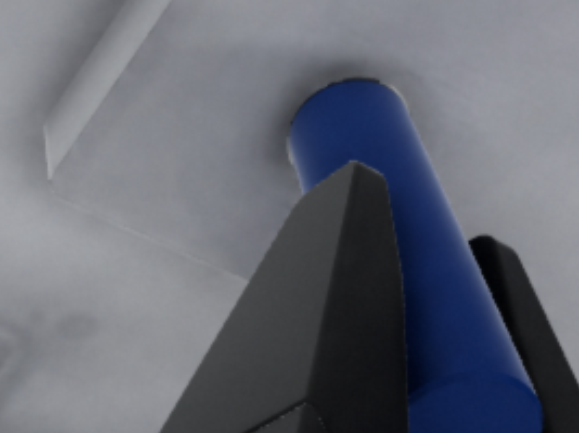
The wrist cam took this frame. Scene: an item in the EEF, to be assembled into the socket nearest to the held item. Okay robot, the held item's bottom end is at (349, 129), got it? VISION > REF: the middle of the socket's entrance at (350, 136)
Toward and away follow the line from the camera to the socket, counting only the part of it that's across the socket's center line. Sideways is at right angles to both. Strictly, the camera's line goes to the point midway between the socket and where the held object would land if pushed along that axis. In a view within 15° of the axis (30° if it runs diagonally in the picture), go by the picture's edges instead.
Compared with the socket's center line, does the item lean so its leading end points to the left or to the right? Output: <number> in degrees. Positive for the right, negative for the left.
6
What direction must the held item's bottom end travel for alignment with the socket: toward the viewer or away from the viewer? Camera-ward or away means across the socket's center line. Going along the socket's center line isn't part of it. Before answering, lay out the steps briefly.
Leading end at (349, 129), socket at (350, 136)
Gap along the axis ≈ 3.3 mm
Pushed straight in, it lands at (341, 117)
Its miss has a component of 20.8 px toward the viewer
Scale that way ≈ 6.48 px/mm
Offset = 20.8 / 6.48 = 3.2 mm
Final answer: away
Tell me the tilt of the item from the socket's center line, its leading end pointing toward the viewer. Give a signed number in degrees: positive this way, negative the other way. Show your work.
Leading end at (349, 129)
30 mm back along its center line: (408, 294)
If it were straight, that would be at (430, 273)
The difference has a component of 7.2 px away from the viewer
At about 7.52 px/mm, that's 7.2 / 7.52 = 1.0 mm
Its tail end leans asin(1.0 / 30) = 2° that way, so its leading end points toward the viewer
Final answer: 2
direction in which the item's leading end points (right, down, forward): [-0.18, -0.40, 0.90]
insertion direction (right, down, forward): [-0.26, -0.33, 0.91]
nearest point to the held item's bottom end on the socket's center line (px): (358, 148)
